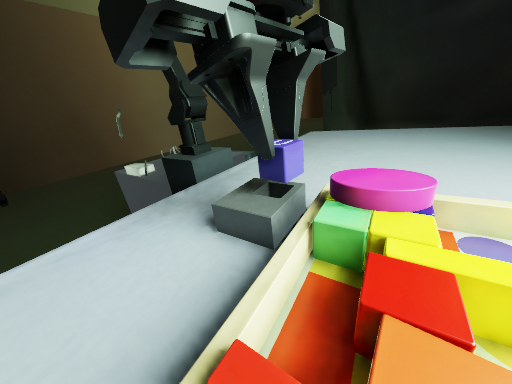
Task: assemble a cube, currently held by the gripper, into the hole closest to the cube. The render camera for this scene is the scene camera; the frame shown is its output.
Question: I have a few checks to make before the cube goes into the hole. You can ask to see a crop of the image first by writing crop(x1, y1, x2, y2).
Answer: crop(240, 110, 340, 210)
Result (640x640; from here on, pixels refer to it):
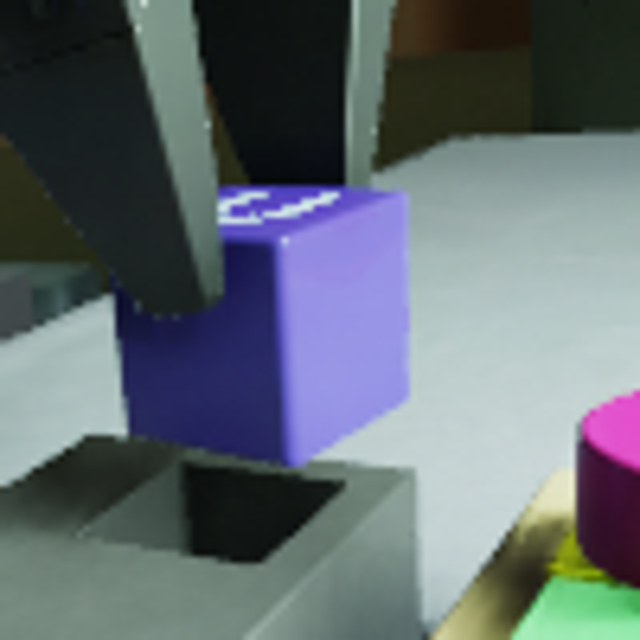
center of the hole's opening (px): [213, 508]
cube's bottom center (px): [267, 419]
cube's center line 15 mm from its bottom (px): [261, 315]
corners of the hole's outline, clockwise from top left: [71, 535], [176, 461], [350, 482], [259, 567]
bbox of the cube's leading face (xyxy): [121, 376, 414, 473]
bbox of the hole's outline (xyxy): [71, 461, 350, 567]
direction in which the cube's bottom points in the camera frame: [0.11, 0.91, 0.40]
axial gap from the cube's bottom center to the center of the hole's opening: 13.2 mm
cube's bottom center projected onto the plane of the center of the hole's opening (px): [273, 506]
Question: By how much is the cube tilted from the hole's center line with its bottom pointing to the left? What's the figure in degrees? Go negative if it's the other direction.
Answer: 0
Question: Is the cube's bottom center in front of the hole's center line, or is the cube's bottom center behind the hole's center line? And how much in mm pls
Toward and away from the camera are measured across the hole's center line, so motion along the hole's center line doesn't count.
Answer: Hard to tell from this view: probably between 5.0 mm in front and 5.0 mm behind. I'd look again from closer, or from another side.
